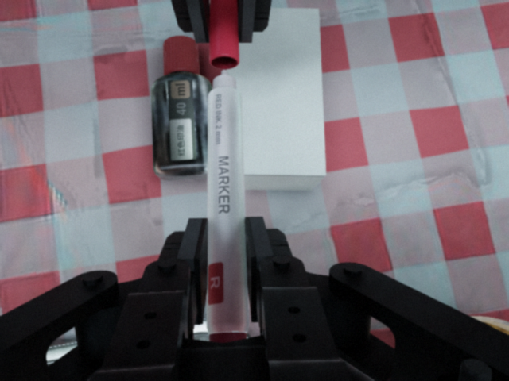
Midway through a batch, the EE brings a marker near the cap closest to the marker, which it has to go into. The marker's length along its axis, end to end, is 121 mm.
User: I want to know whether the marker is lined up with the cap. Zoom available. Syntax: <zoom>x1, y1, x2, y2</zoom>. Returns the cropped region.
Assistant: <zoom>160, 30, 290, 160</zoom>
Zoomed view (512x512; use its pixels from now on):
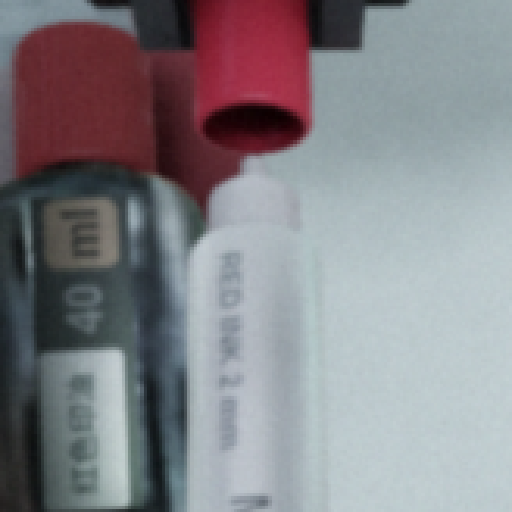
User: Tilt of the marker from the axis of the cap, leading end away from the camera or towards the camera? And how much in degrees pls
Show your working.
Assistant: If it were straight, the marker would be seen about 64° from end-on
It's seen about 50° from end-on
Its rear end leans 64 - 50 = 14° towards the camera, so its leading end points away from the camera
=> 14 degrees away
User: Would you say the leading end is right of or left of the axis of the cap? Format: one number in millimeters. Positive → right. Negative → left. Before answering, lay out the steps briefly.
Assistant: Leading end at (253, 157), cap at (253, 129)
Gap along the axis ≈ 4.6 mm
Pushed straight in, it lands at (253, 120)
Its miss has a component of 0.7 px left
Scale that way ≈ 8.57 px/mm
Offset = 0.7 / 8.57 = 0.1 mm
=> -0.1
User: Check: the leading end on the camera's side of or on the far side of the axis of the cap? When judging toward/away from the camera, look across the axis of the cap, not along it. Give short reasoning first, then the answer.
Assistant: Leading end at (253, 157), cap at (253, 129)
Gap along the axis ≈ 4.6 mm
Pushed straight in, it lands at (253, 120)
Its miss has a component of 8.6 px towards the camera
Scale that way ≈ 4.1 px/mm
Offset = 8.6 / 4.1 = 2.1 mm
=> camera's side
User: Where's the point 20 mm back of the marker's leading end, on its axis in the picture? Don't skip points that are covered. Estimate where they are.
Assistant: (255, 300)
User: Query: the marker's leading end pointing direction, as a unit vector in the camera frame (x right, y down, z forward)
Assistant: [-0.04, -0.91, 0.41]
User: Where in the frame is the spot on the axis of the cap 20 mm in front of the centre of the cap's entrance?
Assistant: (255, 290)
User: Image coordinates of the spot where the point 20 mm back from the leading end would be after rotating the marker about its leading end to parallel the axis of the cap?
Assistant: (255, 321)
